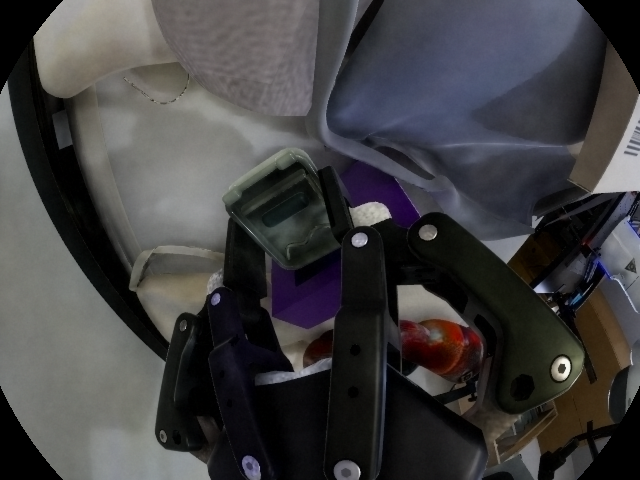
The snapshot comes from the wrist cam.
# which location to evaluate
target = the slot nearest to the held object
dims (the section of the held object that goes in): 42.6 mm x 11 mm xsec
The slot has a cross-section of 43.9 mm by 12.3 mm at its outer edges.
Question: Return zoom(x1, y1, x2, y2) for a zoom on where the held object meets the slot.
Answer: zoom(210, 110, 430, 330)
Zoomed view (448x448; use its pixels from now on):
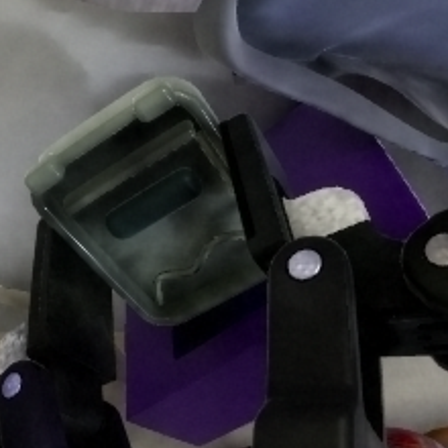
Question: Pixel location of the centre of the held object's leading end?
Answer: x=226, y=287
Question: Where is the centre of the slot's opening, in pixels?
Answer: x=230, y=305
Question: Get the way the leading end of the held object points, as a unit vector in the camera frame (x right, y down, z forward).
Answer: [0.48, 0.63, 0.61]
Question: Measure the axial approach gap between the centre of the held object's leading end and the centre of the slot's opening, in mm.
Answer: 3 mm
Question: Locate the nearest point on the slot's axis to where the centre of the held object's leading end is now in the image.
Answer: x=222, y=300
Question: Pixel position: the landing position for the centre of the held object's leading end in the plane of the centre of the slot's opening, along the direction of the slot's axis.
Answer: x=234, y=292
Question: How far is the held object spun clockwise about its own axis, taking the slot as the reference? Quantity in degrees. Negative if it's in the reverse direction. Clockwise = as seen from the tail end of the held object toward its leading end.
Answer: -6
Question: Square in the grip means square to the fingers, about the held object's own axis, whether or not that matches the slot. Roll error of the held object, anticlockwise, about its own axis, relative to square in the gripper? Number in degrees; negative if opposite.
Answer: 6
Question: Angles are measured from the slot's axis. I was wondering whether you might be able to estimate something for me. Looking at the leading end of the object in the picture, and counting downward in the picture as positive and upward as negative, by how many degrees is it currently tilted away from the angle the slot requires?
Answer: +13°
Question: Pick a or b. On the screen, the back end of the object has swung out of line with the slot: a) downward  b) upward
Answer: b
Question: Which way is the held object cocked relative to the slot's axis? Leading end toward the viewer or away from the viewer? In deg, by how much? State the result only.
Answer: away, 3°
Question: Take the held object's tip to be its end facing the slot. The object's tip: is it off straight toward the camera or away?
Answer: Away, by 3°.
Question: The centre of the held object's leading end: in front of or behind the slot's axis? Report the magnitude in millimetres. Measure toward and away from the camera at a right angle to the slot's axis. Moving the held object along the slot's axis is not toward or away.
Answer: behind, 2 mm
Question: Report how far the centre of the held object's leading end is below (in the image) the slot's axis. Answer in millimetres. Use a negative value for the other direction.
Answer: -3
